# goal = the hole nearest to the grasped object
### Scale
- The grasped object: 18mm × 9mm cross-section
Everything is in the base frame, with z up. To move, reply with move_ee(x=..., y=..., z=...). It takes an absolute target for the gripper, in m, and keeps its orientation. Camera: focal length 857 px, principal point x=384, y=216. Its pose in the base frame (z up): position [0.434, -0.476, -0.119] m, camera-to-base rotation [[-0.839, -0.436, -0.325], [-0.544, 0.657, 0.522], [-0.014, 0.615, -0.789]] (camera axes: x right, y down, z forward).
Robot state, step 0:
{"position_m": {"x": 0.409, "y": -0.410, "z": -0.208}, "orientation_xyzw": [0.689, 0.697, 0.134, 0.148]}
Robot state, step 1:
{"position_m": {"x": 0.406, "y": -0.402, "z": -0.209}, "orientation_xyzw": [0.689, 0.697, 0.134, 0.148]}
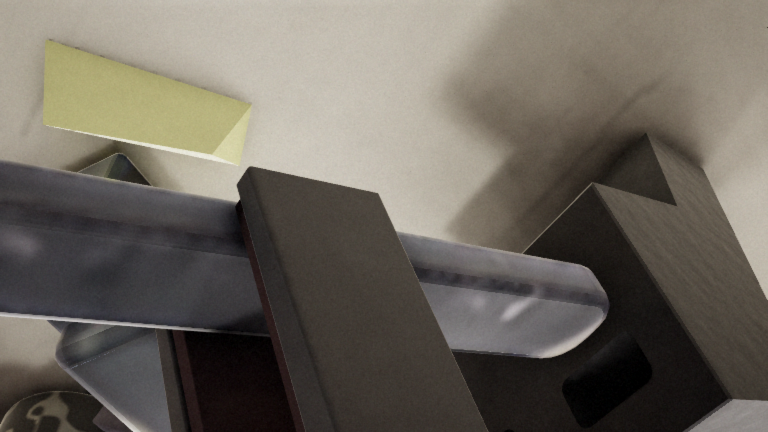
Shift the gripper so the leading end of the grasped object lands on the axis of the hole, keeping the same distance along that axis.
move_ee(x=0.402, y=-0.395, z=-0.200)
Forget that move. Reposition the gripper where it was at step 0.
move_ee(x=0.409, y=-0.410, z=-0.208)
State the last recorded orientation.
[0.689, 0.697, 0.134, 0.148]
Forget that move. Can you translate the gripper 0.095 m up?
move_ee(x=0.406, y=-0.402, z=-0.114)
